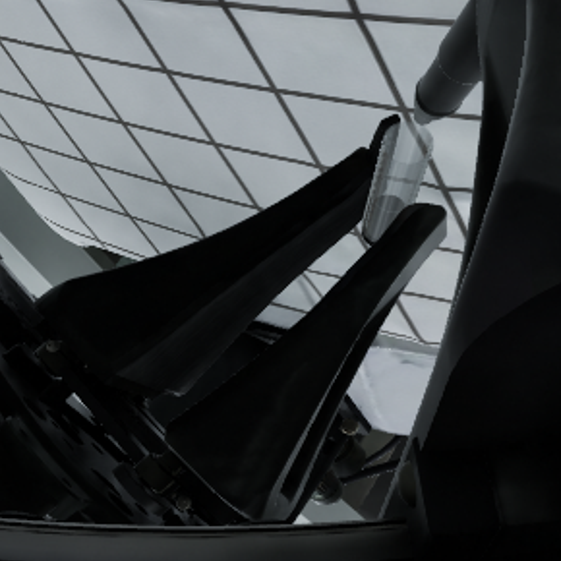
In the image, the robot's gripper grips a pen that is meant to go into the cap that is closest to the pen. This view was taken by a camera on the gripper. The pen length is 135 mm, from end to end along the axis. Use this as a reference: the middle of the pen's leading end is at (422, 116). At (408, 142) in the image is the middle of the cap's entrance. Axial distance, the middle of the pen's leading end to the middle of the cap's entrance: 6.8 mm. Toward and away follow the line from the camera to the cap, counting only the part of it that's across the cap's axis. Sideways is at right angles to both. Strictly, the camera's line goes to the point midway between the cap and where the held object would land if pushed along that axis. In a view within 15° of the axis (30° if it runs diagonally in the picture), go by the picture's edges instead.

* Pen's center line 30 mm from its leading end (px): (457, 69)
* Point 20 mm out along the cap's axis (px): (423, 89)
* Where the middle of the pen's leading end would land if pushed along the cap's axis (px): (417, 133)
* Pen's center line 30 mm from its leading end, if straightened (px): (447, 27)
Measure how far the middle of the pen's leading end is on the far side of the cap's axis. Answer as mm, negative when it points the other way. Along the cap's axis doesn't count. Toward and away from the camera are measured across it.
2.4
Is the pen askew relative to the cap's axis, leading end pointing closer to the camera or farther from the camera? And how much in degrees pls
Farther, 13.5 degrees
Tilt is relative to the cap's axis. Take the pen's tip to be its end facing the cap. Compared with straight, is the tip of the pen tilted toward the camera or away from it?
The tip is tilted 13.5° away from the camera.
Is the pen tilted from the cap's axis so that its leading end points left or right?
Left
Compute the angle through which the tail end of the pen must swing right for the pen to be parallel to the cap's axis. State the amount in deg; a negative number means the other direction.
-6.4
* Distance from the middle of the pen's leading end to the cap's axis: 2.7 mm
